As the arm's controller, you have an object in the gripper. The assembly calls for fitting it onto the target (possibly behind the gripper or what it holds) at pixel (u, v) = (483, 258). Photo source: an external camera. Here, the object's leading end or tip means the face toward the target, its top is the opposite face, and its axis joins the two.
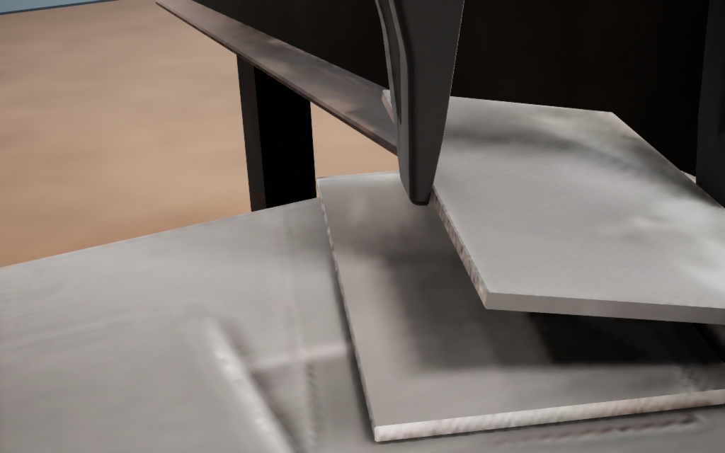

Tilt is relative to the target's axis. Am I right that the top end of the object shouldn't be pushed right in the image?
Yes
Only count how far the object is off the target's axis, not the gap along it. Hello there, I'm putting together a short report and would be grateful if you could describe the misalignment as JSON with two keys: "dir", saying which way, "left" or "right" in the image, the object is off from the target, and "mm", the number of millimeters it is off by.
{"dir": "right", "mm": 16}
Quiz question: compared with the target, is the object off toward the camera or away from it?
Away from it
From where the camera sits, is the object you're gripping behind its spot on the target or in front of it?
Behind
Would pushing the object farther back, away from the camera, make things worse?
Yes
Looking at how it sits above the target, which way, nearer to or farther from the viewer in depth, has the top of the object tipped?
Away from the viewer
